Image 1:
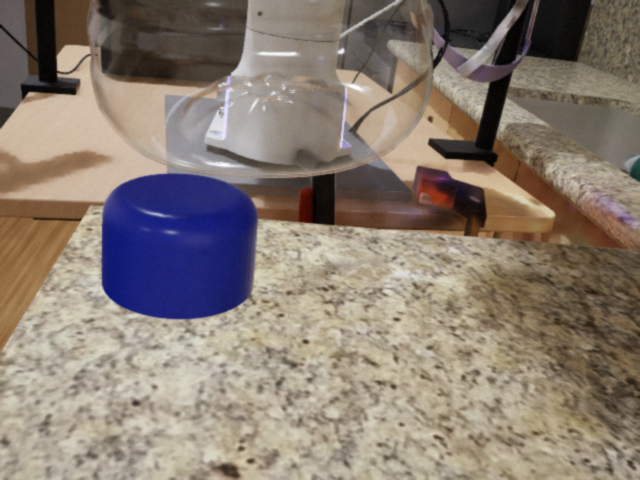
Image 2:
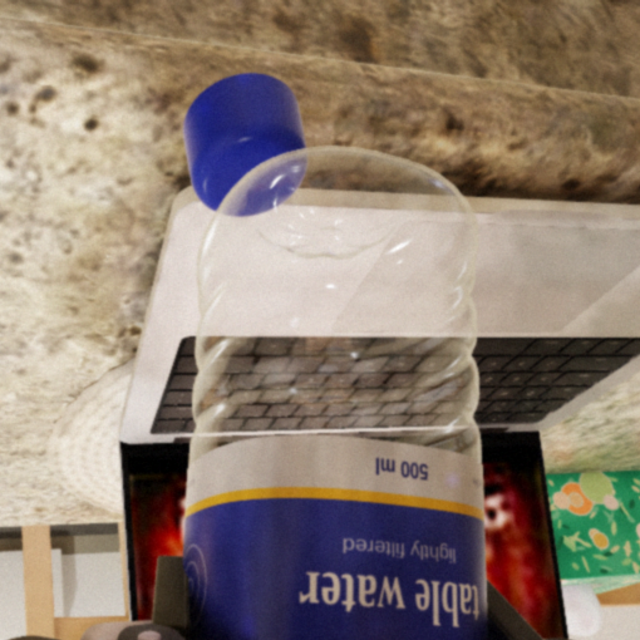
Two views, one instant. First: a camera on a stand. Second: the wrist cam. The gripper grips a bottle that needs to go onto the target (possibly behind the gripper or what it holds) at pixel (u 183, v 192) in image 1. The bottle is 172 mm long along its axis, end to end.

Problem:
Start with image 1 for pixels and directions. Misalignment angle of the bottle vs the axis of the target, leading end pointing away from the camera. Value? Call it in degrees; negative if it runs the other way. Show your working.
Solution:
If it were straight, the bottle would be seen about 76° from end-on
It's seen about 65° from end-on
Its back end leans 76 - 65 = 11° toward the camera, so its leading end points away from the camera
Answer: 11
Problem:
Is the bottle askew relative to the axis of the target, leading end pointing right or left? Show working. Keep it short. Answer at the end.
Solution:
Leading end at x=269, y=121
20 mm back along its center line: x=265, y=21
If it were straight, that would be at x=278, y=18
The difference has a component of 13.9 px left
At about 5.34 px/mm, that's 13.9 / 5.34 = 2.6 mm
Its back end leans asin(2.6 / 20) = 7° that way, so its leading end points right
Answer: right
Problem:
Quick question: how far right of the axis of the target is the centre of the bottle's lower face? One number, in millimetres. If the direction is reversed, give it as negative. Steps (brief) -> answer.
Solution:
Leading end at x=269, y=121, target at x=183, y=192
Gap along the axis ≈ 14.3 mm
Pushed straight on, it lands at x=262, y=186
Its miss has a component of 78.9 px right
Scale that way ≈ 4.91 px/mm
Offset = 78.9 / 4.91 = 16.1 mm
Answer: 16.1
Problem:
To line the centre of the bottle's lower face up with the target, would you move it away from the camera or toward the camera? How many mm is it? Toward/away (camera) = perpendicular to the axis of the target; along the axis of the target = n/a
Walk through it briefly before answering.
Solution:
Image 1: leading end at x=269, y=121, target at x=183, y=192
Image 2: leading end at x=329, y=212, target at x=251, y=183
Let g be the gap along the axis, d the offset away from image 1's camera, and s the offset to the right in image 1
s ≈ 16.1 mm
In image 1 it looks 15.4 mm out along the axis: 0.93 g + 0.36 d - 0.02 s = 15.4
In image 2 it looks 10.9 mm out along the axis: 0.75 g - 0.6 d + 0.27 s = 10.9
Solving: g = 14.2 mm, d = 6.9 mm
Answer: toward, 6.9 mm
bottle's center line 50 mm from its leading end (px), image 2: x=326, y=406
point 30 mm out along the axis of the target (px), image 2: x=268, y=281
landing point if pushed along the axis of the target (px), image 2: x=319, y=167
